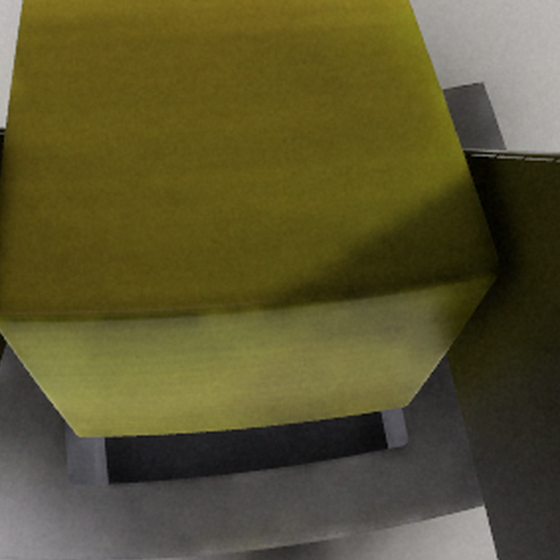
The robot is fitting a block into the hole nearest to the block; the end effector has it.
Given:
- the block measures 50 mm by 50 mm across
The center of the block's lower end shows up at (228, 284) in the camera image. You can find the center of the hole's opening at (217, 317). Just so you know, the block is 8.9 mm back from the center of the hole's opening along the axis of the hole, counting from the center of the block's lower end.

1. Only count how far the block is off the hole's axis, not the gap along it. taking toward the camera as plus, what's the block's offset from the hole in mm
-2.4 mm

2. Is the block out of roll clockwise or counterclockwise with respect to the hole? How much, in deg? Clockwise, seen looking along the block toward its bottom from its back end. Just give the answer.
1° clockwise

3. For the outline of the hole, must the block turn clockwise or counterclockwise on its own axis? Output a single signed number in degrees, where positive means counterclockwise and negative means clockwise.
1

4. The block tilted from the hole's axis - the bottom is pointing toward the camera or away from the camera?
toward

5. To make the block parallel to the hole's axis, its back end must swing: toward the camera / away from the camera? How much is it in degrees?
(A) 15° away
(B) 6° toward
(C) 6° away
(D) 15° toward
B

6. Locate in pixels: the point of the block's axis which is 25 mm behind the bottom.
(227, 211)

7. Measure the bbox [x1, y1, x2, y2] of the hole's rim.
[56, 154, 409, 485]

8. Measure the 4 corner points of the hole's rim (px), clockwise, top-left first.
(56, 192), (346, 154), (409, 444), (69, 485)

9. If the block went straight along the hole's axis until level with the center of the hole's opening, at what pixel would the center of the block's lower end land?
(232, 298)

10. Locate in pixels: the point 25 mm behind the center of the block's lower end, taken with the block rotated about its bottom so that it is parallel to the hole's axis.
(212, 233)
